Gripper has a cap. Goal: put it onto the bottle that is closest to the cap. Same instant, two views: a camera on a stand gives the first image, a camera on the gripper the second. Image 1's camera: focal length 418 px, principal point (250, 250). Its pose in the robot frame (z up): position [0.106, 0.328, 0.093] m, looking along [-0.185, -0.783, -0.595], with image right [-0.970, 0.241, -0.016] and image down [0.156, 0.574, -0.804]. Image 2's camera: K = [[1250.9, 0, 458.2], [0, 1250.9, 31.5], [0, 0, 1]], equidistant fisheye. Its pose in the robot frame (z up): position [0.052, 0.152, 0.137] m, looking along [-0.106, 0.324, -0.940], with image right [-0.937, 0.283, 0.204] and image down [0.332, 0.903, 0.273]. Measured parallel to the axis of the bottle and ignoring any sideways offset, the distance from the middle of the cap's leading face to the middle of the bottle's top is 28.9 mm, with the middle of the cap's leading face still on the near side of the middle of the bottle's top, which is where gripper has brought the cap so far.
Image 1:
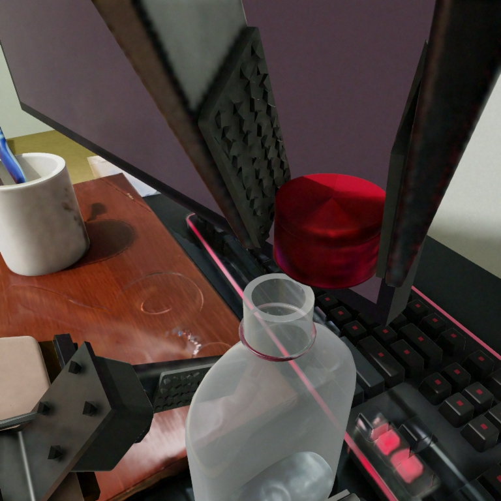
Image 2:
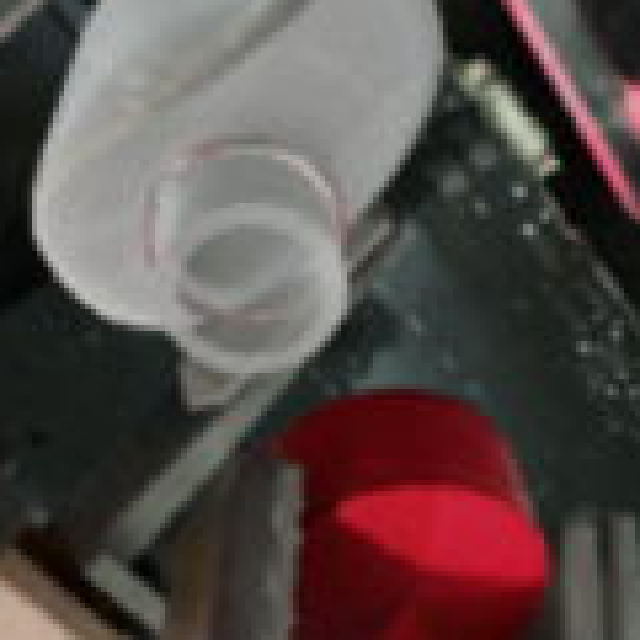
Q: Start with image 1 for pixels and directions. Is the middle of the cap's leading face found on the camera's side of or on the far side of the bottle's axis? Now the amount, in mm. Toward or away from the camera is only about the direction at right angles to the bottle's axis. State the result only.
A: camera's side, 12.0 mm

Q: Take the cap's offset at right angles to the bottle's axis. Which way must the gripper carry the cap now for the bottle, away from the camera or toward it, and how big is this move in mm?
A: Away from the camera, 12.0 mm.

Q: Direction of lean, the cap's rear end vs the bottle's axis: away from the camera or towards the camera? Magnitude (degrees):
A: towards, 0.2 degrees
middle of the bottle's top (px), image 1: (278, 296)
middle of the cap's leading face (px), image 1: (326, 253)
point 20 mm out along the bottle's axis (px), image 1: (280, 250)
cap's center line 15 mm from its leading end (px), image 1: (331, 207)
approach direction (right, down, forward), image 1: [0.02, 0.80, 0.59]
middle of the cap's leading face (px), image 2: (385, 498)
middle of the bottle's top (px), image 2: (251, 291)
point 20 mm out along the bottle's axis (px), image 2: (260, 372)
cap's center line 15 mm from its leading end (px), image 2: (406, 582)
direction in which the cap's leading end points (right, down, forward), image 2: [-0.20, -0.28, 0.94]
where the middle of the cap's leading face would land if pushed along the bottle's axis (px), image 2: (352, 370)
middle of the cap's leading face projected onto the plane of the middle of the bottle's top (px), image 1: (318, 324)

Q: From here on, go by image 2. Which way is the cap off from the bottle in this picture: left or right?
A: right

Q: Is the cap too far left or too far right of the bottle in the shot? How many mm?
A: Right, 11.2 mm
